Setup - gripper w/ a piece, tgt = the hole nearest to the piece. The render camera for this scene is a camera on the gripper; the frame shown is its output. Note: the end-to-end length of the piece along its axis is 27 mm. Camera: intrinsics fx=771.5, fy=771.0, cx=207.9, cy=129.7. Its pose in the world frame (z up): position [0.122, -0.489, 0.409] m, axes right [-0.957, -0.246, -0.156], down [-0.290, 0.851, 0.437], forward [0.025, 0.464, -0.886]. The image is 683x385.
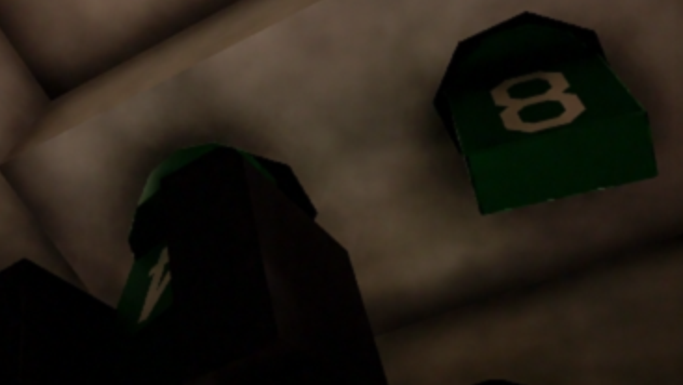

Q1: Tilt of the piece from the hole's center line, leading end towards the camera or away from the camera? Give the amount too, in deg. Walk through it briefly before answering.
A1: Leading end at (215,196)
10 mm back along its center line: (204,242)
If it were straight, that would be at (201,243)
The difference has a component of 2.4 px towards the camera
At about 7.59 px/mm, that's 2.4 / 7.59 = 0.3 mm
Its tail end leans asin(0.3 / 10) = 2° that way, so its leading end points away from the camera
Answer: Away, 2 degrees
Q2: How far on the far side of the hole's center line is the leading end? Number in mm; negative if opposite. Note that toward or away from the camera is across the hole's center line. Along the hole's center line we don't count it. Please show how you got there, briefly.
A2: Leading end at (215,196), hole at (240,215)
Gap along the axis ≈ 3.3 mm
Pushed straight in, it lands at (219,182)
Its miss has a component of 26.2 px towards the camera
Scale that way ≈ 6.83 px/mm
Offset = 26.2 / 6.83 = 3.8 mm
Answer: -3.8
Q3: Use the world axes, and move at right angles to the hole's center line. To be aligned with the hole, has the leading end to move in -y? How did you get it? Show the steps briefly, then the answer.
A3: Move right ≈ 3.6 mm, along [-1.00, -0.05, 0.00]
Move away from the camera ≈ 3.8 mm, along [-0.05, 1.00, 0.00]
y: 3.6 × -0.05 + 3.8 × 1.0 = 3.6 mm
Answer: No
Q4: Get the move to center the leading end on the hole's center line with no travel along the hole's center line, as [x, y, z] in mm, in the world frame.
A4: [-3.8, 3.7, 0.0]
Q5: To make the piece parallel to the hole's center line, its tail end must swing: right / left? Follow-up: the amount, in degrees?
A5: Left, 1 degree
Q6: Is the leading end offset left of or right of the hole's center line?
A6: Left
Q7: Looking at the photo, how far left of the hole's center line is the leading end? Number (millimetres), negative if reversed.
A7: 3.6
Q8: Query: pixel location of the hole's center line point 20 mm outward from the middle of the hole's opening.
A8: (217,319)
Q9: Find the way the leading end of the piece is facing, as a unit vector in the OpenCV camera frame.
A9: [0.13, -0.42, 0.90]
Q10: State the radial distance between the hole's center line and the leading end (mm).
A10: 5.2 mm
